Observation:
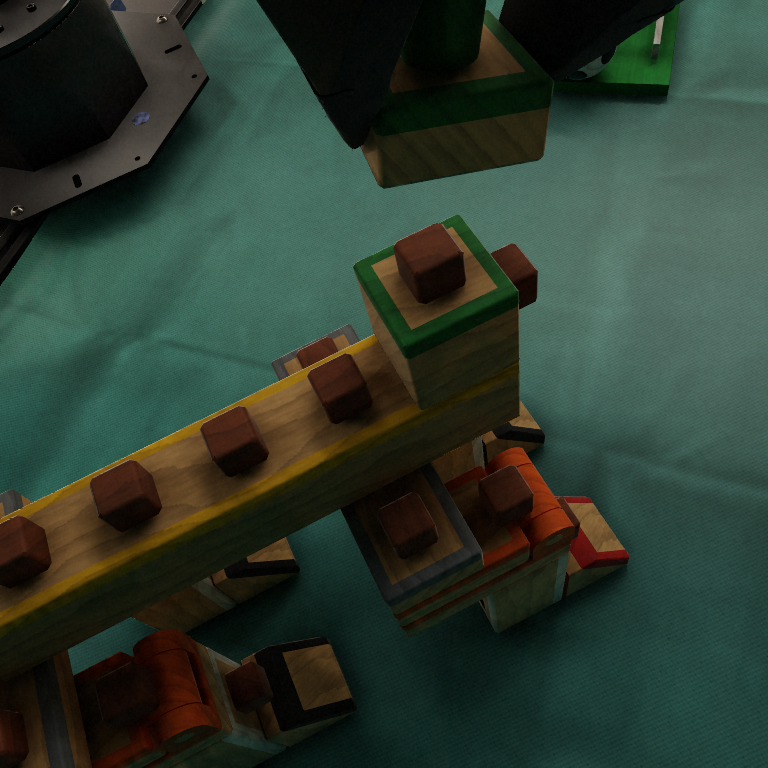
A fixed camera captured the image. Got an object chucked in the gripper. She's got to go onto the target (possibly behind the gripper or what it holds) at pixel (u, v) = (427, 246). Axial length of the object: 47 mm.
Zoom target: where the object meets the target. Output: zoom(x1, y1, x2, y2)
zoom(210, 0, 620, 410)
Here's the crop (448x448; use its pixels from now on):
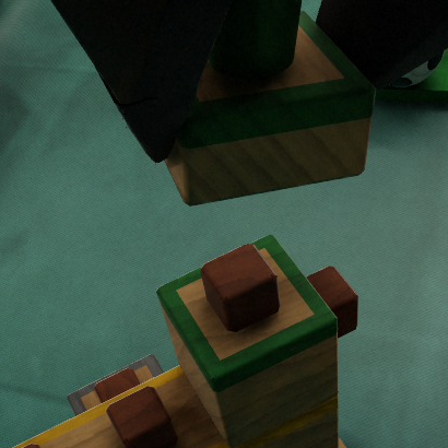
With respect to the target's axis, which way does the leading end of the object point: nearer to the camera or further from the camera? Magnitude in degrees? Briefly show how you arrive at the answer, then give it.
Leading end at [248, 147]
20 mm back along its center line: [250, 31]
If it were straight, that would be at [235, 45]
The difference has a component of 13.8 px further from the camera
At about 3.86 px/mm, that's 13.8 / 3.86 = 3.6 mm
Its top leans asin(3.6 / 20) = 10° that way, so its leading end points nearer to the camera
Answer: Nearer, 10 degrees
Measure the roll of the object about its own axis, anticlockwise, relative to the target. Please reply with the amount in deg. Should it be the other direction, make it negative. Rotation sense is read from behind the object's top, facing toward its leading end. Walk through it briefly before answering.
Across its leading end, its midline runs from [162, 162] to [331, 132]
Matched to the target, that would run from [167, 169] to [325, 126]
So it's rolled about 10° clockwise
Answer: -10
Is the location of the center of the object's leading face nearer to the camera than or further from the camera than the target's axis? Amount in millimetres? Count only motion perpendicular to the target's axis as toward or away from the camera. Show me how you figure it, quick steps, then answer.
Leading end at [248, 147], target at [237, 269]
Gap along the axis ≈ 32.9 mm
Pushed straight on, it lands at [264, 270]
Its miss has a component of 5.6 px nearer to the camera
Scale that way ≈ 3.55 px/mm
Offset = 5.6 / 3.55 = 1.6 mm
Answer: Nearer, 1.6 mm
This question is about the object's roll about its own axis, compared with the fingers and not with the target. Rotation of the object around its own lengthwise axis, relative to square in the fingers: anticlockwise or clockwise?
Clockwise
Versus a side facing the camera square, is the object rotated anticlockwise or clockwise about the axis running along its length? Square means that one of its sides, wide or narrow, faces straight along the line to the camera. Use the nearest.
Anticlockwise
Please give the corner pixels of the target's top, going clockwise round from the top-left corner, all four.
[198, 262], [250, 238], [277, 275], [224, 301]
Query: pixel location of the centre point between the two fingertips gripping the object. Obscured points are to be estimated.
[243, 124]
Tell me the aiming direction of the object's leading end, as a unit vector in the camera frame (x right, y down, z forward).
[0.04, 0.67, 0.75]
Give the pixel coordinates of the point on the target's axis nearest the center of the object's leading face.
[216, 147]
